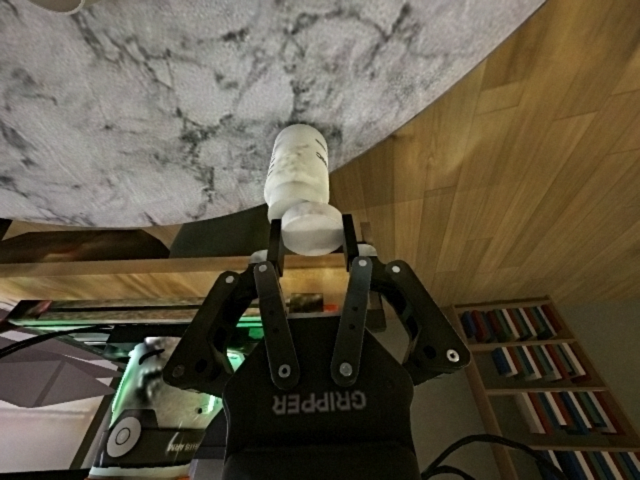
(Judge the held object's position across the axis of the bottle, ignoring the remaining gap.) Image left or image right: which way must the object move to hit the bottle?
Image left
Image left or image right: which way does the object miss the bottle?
Image right
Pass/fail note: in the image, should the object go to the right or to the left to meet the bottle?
To the left
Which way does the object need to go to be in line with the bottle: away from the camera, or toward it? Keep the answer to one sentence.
It needs to go toward the camera.
